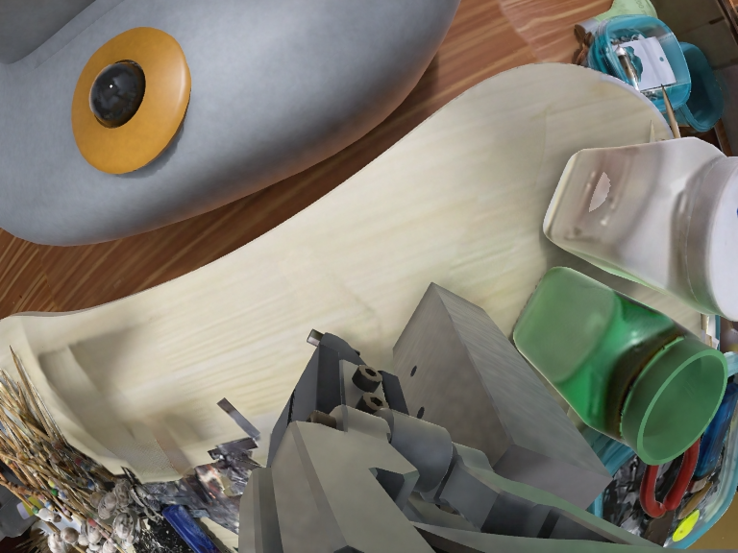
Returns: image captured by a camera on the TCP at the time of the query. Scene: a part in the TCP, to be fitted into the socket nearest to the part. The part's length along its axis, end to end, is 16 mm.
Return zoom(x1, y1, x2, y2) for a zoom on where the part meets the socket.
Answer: zoom(260, 270, 460, 470)
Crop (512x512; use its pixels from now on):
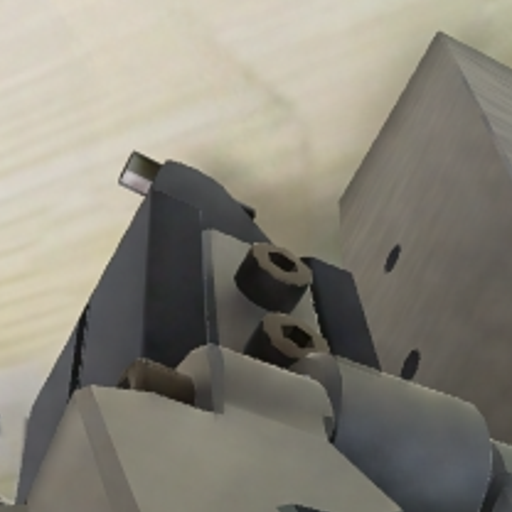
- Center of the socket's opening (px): [410, 367]
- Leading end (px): [247, 226]
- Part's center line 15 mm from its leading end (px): [136, 172]
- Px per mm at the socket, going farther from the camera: 2.6
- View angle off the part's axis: 78 degrees
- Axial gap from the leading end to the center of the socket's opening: 0.0280 m
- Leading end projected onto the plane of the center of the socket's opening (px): [445, 317]
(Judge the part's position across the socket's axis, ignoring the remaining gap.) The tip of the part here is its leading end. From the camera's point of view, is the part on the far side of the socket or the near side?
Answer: The near side
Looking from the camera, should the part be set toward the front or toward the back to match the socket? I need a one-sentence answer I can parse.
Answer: It should be set toward the back.
